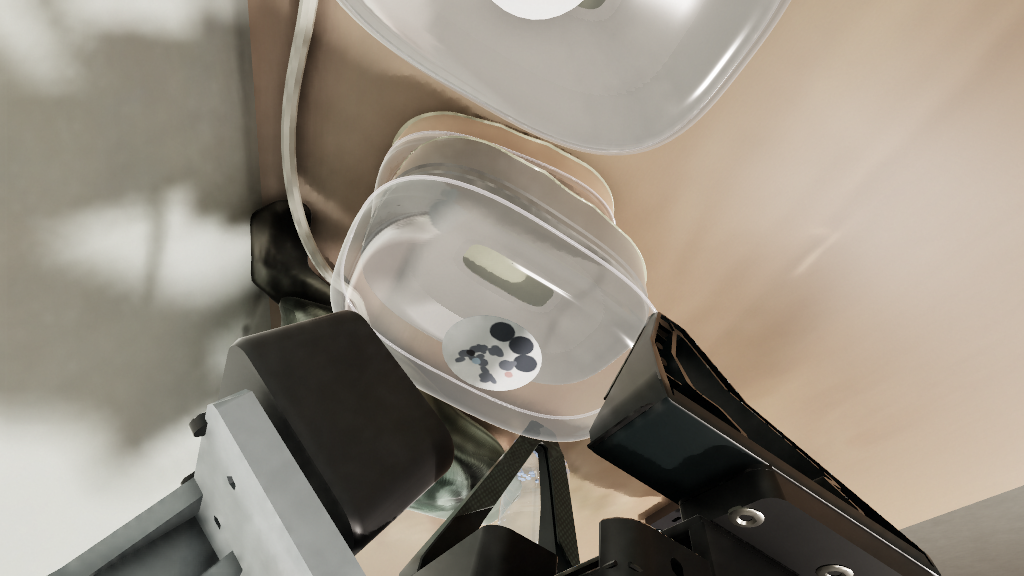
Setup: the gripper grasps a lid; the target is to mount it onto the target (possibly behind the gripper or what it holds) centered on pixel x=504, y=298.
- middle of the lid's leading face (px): (500, 319)
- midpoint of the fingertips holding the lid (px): (593, 386)
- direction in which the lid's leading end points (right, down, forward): [0.14, -0.55, 0.83]
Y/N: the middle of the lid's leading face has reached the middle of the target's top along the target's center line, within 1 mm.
no
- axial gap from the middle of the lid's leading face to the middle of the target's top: 17.0 mm
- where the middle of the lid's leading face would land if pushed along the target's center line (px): (505, 295)
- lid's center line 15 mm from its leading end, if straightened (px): (496, 344)
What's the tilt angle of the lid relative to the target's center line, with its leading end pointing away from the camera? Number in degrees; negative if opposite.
2
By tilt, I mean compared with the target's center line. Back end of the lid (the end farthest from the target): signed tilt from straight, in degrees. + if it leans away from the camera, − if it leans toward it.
-2°
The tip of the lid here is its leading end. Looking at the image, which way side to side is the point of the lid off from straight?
Right
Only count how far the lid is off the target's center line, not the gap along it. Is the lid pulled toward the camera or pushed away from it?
pulled
